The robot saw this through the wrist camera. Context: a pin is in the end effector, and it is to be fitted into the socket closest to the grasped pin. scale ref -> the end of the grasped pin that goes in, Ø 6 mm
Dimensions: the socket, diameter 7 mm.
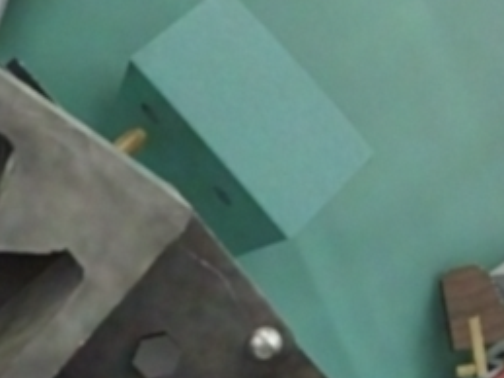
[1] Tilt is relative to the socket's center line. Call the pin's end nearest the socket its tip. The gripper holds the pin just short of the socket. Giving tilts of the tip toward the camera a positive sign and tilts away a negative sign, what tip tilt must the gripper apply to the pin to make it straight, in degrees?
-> -14°
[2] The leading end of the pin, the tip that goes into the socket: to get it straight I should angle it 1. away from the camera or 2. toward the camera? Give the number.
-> 1
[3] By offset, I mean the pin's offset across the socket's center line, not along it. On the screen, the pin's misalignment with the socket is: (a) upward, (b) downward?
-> (b) downward
